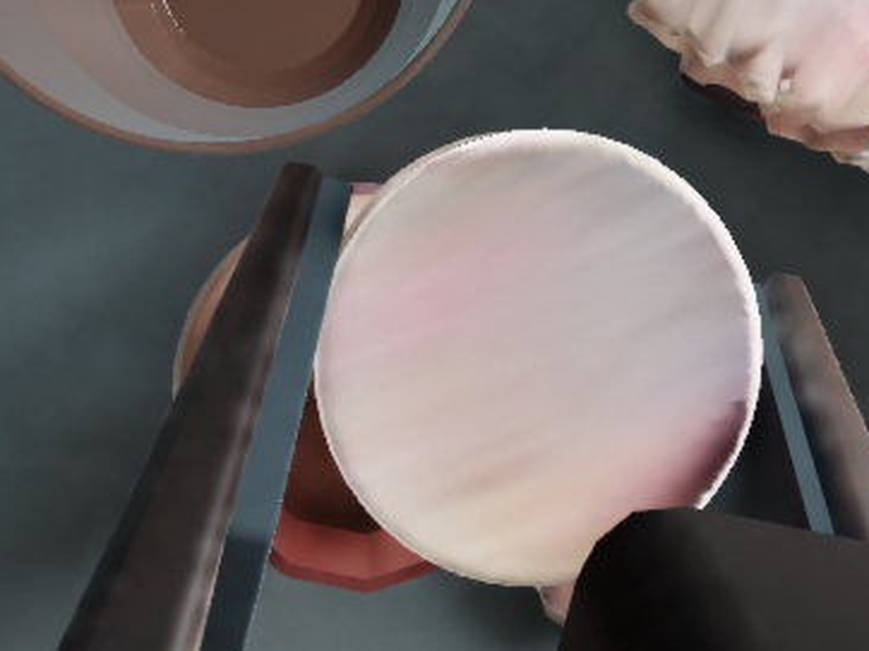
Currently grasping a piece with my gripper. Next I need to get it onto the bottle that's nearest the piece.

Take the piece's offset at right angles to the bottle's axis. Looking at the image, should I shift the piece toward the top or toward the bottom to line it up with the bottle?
Shift it toward the bottom of the image.

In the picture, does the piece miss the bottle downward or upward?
It misses upward in the picture.

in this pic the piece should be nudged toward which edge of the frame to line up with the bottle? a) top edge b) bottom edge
b

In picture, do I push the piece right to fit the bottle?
No

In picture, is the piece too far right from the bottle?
Yes

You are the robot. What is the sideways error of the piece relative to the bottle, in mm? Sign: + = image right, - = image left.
+15 mm
